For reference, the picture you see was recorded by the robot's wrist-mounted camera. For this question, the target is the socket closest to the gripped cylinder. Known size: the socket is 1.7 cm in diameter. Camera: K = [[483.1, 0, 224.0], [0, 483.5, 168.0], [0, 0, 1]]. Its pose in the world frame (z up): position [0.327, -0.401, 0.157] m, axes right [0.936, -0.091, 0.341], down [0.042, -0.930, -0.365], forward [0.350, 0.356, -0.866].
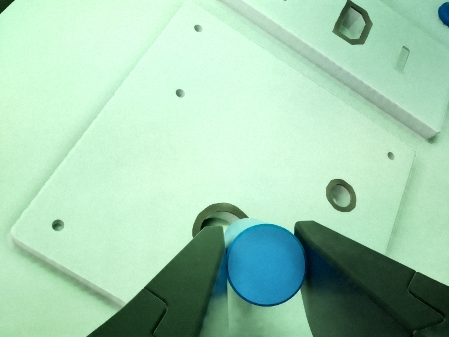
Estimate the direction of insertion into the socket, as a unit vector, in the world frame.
[0.00, 0.00, -1.00]

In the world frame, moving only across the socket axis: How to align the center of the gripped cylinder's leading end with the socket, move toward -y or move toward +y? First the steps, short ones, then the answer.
Move to the right ≈ -2.9 mm, along [1.00, -0.10, 0.00]
Move toward the bottom of the picture ≈ -5.5 mm, along [-0.10, -1.00, 0.00]
y: -2.9 × -0.1 + -5.5 × -1.0 = 5.8 mm
Answer: +y

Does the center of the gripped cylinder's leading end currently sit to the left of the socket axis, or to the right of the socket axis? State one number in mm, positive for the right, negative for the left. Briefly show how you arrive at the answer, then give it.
Leading end at (248, 245), socket at (225, 236)
Gap along the axis ≈ 12.3 mm
Pushed straight in, it lands at (233, 254)
Its miss has a component of 8.5 px to the right
Scale that way ≈ 2.95 px/mm
Offset = 8.5 / 2.95 = 2.9 mm
Answer: 2.9

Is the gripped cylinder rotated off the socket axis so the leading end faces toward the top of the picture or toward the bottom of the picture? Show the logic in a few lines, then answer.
Leading end at (248, 245)
30 mm back along its center line: (257, 254)
If it were straight, that would be at (296, 216)
The difference has a component of 38.1 px toward the bottom of the picture
At about 4.11 px/mm, that's 38.1 / 4.11 = 9.3 mm
Its back end leans asin(9.3 / 30) = 18° that way, so its leading end points toward the top of the picture
Answer: Up

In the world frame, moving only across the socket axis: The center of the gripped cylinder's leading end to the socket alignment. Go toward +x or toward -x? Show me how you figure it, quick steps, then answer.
Move to the right ≈ -2.9 mm, along [1.00, -0.10, 0.00]
Move toward the bottom of the picture ≈ -5.5 mm, along [-0.10, -1.00, 0.00]
x: -2.9 × 1.0 + -5.5 × -0.1 = -2.3 mm
Answer: -x

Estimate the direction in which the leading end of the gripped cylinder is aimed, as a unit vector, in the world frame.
[0.33, 0.28, -0.90]

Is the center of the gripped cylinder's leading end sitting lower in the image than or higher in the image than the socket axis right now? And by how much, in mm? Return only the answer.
Lower, 5.5 mm

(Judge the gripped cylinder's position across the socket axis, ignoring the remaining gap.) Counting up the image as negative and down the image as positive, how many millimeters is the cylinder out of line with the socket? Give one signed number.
+5.5 mm

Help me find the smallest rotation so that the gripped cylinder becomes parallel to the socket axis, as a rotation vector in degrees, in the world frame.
[-16, 20, 0]
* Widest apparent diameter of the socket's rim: 54 px
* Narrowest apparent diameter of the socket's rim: 48 px
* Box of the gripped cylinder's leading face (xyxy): [221, 218, 275, 272]
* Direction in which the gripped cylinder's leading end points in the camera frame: [-0.02, 0.08, 1.00]
